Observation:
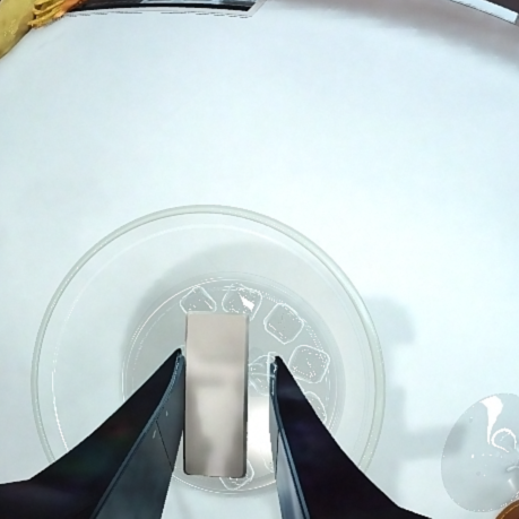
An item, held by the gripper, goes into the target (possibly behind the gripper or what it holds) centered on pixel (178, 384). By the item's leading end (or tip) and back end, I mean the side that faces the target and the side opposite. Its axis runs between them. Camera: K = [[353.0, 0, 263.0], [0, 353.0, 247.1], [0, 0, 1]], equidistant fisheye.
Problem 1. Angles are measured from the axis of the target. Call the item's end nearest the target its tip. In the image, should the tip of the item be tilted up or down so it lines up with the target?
down

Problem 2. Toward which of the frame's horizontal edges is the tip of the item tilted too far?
Toward the top edge

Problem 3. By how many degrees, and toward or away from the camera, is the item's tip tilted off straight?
8 degrees, away from the camera.

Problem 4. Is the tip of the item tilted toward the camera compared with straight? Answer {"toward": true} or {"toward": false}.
{"toward": false}

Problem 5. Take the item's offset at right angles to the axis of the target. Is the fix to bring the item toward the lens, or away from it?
Away from the lens, 19.4 mm.

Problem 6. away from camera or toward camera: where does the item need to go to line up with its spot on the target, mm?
away from camera, 19.4 mm

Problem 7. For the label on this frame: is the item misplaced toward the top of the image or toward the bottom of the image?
Bottom
